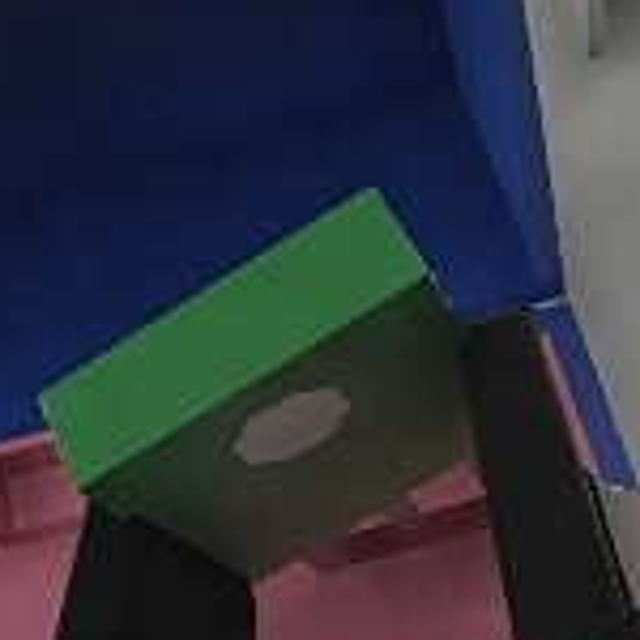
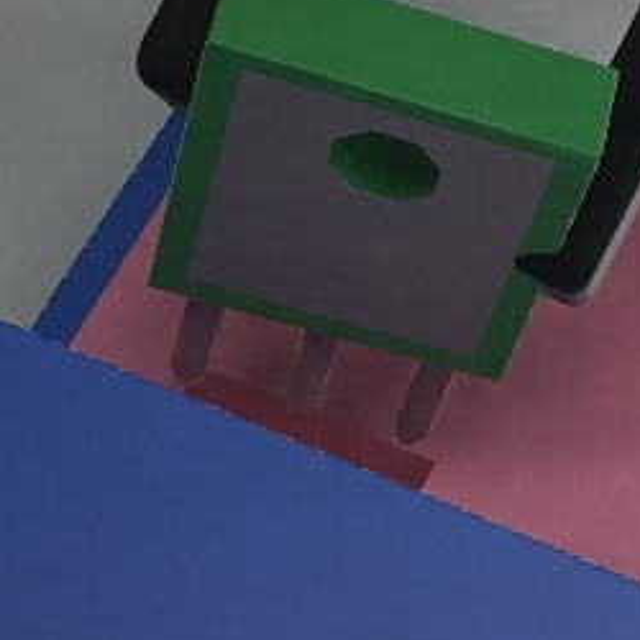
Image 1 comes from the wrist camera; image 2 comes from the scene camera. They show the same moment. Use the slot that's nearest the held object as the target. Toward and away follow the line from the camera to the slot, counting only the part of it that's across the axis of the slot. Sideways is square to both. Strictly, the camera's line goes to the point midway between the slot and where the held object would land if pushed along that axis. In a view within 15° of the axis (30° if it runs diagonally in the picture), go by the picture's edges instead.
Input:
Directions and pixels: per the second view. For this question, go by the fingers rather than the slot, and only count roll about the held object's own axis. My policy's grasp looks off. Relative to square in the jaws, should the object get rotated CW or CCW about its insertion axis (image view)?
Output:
CW

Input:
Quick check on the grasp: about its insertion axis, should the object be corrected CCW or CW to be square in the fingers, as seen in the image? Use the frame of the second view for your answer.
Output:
CW

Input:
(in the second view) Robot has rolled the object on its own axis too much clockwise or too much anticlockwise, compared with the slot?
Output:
anticlockwise

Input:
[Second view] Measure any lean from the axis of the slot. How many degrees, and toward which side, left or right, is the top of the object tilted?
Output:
9 degrees, right

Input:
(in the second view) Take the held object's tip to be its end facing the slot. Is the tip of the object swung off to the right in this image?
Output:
No.
